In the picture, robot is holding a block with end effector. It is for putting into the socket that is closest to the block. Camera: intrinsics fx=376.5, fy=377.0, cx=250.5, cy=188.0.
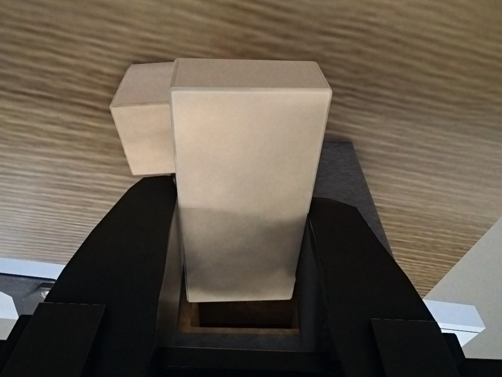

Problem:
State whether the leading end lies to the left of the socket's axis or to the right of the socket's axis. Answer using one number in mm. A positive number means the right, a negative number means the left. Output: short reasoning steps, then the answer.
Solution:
Leading end at (238, 281), socket at (249, 299)
Gap along the axis ≈ 1.2 mm
Pushed straight in, it lands at (238, 283)
Its miss has a component of 12.3 px to the left
Scale that way ≈ 3.57 px/mm
Offset = 12.3 / 3.57 = 3.4 mm
=> -3.4
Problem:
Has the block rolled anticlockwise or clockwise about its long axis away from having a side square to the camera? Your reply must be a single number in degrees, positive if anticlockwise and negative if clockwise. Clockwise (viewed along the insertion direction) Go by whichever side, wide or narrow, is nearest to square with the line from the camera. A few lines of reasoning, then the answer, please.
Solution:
Across its leading end, its midline runs from (187, 283) to (288, 279)
Square to the camera, that would run from (188, 278) to (288, 284)
So it's rolled about 6° anticlockwise
=> 6
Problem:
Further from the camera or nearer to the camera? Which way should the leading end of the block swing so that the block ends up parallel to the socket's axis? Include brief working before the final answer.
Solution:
If it were straight, the block would be seen about 34° from end-on
It's seen about 38° from end-on
Its tail end leans 38 - 34 = 4° further from the camera, so its leading end points nearer to the camera
=> further
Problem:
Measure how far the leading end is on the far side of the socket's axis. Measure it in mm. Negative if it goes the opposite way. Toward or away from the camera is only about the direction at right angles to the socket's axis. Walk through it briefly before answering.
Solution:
Leading end at (238, 281), socket at (249, 299)
Gap along the axis ≈ 1.2 mm
Pushed straight in, it lands at (238, 283)
Its miss has a component of 14.5 px further from the camera
Scale that way ≈ 3.11 px/mm
Offset = 14.5 / 3.11 = 4.7 mm
=> 4.7
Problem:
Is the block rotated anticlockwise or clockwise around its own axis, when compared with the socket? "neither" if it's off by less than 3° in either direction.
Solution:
anticlockwise
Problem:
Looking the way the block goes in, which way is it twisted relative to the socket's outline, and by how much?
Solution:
Counterclockwise, 5°
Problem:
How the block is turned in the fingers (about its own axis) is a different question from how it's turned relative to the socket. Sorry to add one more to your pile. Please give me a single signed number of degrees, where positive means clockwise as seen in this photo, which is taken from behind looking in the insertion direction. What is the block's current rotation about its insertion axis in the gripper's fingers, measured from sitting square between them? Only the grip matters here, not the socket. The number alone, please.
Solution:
-6
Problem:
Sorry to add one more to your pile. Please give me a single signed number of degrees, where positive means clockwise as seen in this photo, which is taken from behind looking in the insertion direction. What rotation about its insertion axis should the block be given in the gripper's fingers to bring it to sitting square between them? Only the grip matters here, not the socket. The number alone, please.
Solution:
6
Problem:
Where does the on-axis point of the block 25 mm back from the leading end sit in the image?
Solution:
(242, 216)
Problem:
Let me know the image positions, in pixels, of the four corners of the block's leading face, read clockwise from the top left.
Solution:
(188, 263), (284, 260), (292, 300), (186, 305)
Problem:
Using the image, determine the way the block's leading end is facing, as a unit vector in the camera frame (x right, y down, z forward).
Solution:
[-0.06, 0.78, 0.62]
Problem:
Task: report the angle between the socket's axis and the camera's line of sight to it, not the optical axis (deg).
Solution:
32
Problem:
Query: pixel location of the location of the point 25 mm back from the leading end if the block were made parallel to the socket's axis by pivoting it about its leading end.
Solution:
(241, 220)
